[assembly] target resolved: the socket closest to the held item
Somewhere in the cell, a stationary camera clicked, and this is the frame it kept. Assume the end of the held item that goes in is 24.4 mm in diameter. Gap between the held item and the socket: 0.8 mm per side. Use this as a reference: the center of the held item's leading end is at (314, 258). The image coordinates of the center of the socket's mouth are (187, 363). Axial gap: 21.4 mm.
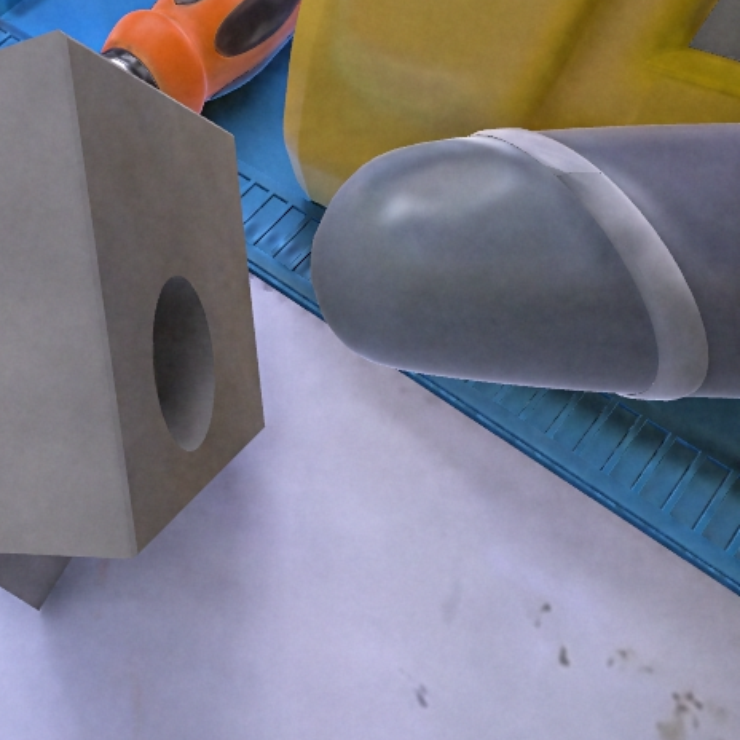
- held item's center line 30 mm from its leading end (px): (620, 264)
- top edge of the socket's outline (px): (178, 275)
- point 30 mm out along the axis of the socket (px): (404, 344)
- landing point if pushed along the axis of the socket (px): (148, 282)
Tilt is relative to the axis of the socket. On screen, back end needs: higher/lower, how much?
Higher, 9°
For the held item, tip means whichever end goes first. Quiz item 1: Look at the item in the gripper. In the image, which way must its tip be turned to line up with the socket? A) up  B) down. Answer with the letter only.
B
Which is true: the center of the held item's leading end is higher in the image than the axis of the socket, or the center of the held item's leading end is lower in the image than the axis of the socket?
higher
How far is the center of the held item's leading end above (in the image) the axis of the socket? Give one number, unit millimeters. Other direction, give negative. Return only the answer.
+12
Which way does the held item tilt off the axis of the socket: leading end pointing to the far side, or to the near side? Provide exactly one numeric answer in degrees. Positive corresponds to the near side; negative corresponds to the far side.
+1
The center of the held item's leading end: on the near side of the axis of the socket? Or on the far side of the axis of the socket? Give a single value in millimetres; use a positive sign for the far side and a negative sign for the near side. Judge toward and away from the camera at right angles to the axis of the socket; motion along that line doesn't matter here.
-12
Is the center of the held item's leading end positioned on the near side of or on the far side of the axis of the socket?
near side
